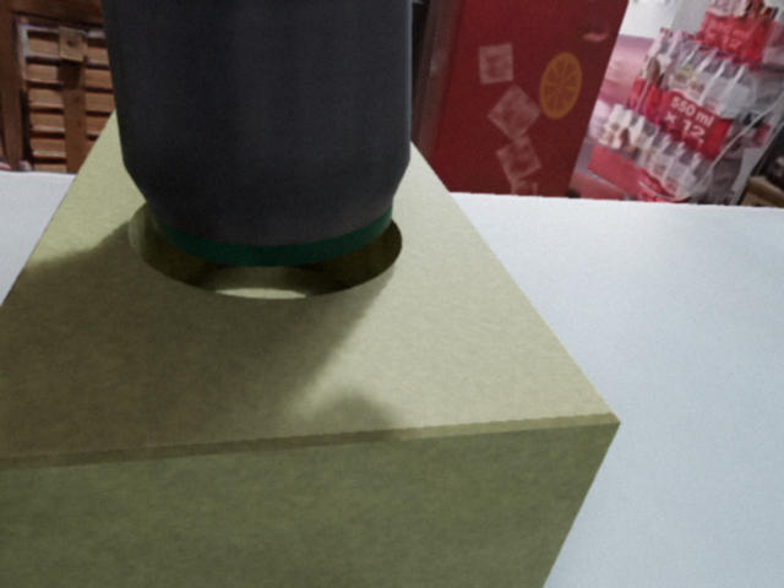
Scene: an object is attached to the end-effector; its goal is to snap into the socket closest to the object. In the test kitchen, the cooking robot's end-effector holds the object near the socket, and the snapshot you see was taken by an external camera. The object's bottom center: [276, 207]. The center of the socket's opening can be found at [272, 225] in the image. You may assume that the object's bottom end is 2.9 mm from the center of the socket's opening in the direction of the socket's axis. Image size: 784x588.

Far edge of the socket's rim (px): [273, 176]
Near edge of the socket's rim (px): [269, 298]
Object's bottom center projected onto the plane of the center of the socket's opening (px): [276, 224]
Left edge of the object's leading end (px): [154, 209]
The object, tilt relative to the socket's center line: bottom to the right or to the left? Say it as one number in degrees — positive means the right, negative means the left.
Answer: 5
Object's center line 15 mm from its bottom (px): [270, 105]
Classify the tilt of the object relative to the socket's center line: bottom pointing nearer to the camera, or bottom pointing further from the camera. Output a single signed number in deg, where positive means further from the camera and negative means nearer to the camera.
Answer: 0
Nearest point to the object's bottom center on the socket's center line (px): [272, 208]
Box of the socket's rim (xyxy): [128, 175, 402, 298]
